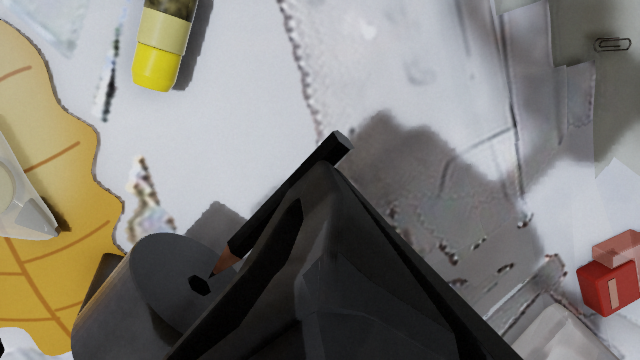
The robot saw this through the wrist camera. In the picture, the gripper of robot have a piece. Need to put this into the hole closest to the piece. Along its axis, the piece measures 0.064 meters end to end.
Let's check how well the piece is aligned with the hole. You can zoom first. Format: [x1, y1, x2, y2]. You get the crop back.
[160, 190, 290, 320]
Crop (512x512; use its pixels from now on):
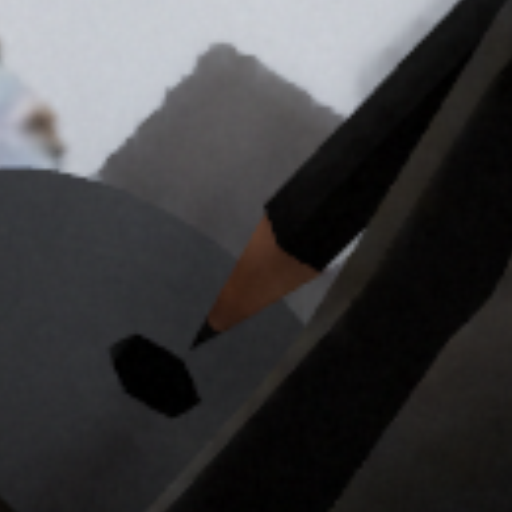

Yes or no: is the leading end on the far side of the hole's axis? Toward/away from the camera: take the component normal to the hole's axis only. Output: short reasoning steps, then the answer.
Leading end at (189, 350), hole at (154, 375)
Gap along the axis ≈ 2.7 mm
Pushed straight in, it lands at (170, 372)
Its miss has a component of 11.9 px to the far side
Scale that way ≈ 7.09 px/mm
Offset = 11.9 / 7.09 = 1.7 mm
Answer: Yes

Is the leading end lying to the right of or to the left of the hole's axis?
Right

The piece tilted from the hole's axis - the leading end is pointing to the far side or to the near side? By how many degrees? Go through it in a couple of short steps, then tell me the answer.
If it were straight, the piece would be seen about 58° from end-on
It's seen about 50° from end-on
Its tail end leans 58 - 50 = 8° to the near side, so its leading end points to the far side
Answer: Far side, 8°

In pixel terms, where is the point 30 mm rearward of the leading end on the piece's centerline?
(415, 118)

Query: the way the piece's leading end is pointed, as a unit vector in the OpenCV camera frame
[-0.65, 0.66, 0.38]

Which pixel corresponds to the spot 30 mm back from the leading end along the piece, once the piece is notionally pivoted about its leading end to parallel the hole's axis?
(419, 88)

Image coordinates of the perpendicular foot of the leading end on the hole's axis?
(174, 353)
